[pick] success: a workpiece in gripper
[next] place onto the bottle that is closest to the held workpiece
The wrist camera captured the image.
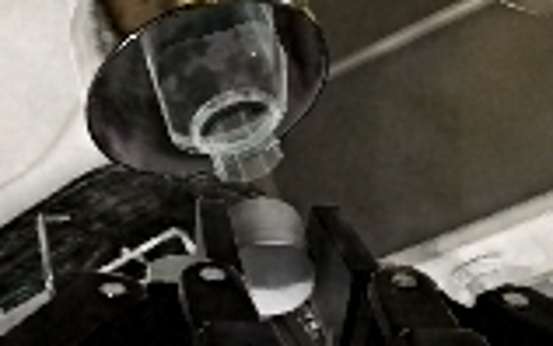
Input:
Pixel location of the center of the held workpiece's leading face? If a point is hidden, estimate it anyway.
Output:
(258, 233)
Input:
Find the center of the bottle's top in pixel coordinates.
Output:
(249, 163)
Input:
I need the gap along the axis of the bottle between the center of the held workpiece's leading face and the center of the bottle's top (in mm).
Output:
15.8 mm
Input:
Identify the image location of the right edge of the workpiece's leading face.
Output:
(302, 220)
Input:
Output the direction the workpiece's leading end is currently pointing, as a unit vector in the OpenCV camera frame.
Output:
[0.00, -0.60, 0.80]
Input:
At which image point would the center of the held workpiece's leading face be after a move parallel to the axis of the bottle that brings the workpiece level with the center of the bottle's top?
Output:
(240, 184)
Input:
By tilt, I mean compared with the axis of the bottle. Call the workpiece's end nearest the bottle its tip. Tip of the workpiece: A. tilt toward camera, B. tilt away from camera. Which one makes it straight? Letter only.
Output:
A
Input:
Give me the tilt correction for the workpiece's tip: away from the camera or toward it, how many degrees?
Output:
Toward the camera, 23.8°
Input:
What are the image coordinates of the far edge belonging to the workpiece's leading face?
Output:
(268, 265)
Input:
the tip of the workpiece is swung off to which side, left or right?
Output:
right
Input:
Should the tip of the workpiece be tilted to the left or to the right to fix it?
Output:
The tip should be tilted to the left.
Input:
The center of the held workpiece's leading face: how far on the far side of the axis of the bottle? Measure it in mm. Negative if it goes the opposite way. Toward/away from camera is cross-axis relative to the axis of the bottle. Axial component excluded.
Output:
+8.3
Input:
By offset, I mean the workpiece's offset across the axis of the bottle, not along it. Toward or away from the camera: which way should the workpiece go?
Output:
Toward the camera
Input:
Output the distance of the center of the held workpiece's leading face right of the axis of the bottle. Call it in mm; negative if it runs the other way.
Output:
-4.2
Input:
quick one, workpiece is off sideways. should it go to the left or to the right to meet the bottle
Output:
to the right
